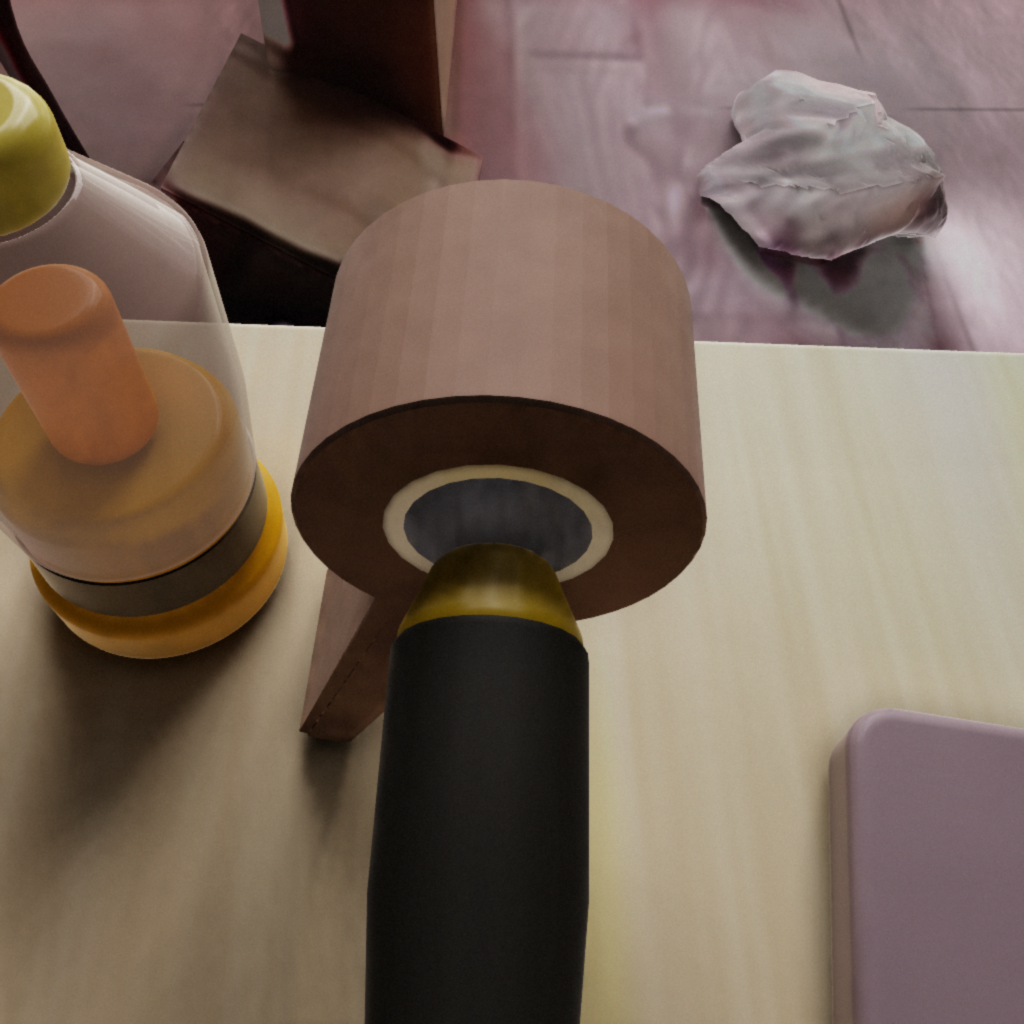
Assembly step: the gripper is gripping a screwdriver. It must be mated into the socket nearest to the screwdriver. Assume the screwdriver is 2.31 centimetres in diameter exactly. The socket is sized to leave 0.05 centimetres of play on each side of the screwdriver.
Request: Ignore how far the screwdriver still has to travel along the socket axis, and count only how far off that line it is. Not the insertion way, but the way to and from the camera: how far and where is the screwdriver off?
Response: 3 mm too close to the camera
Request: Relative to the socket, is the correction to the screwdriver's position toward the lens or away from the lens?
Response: Away from the lens
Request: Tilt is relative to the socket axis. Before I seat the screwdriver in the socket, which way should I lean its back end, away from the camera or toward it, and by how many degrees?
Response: Toward the camera, by 7 degrees.
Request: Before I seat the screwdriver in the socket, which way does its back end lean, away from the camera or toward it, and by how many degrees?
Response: Away from the camera, by 7 degrees.
